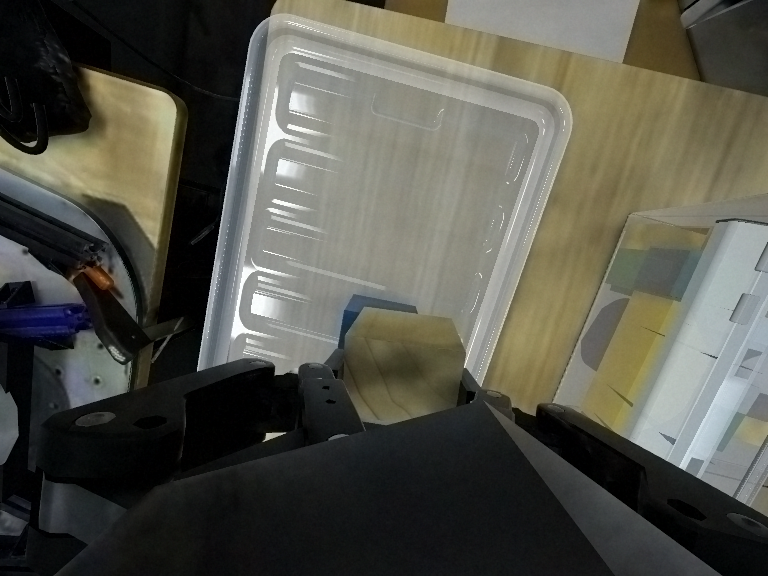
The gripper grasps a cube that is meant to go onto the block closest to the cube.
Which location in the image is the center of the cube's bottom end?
(402, 354)

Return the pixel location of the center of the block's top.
(375, 353)

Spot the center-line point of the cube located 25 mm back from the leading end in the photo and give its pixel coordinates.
(400, 374)

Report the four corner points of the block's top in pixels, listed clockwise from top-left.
(343, 309), (421, 324), (405, 396), (331, 381)

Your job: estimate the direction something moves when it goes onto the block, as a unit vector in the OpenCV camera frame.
[0.03, -0.19, 0.98]

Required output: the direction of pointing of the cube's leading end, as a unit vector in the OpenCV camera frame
[0.10, -0.18, 0.98]

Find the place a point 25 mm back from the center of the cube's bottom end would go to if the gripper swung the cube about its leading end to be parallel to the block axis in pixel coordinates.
(403, 374)

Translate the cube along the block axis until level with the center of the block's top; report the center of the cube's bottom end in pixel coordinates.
(401, 339)

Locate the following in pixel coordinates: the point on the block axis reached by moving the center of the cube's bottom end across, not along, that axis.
(373, 371)

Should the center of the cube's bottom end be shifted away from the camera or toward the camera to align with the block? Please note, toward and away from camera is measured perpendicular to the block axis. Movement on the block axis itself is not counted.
Away

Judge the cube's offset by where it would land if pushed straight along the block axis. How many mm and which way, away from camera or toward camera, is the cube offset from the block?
11.1 mm toward the camera.

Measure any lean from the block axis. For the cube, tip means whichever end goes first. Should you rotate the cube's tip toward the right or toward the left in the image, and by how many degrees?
Toward the left, 4°

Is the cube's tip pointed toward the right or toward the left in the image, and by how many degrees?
Toward the right, 4°

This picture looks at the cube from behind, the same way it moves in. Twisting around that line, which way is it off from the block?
Counterclockwise.

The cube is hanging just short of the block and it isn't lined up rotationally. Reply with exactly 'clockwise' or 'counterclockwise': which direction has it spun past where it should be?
counterclockwise

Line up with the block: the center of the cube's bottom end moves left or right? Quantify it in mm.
16.7 mm left

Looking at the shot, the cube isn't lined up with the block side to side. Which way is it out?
Right

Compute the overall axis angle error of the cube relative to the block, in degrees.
4
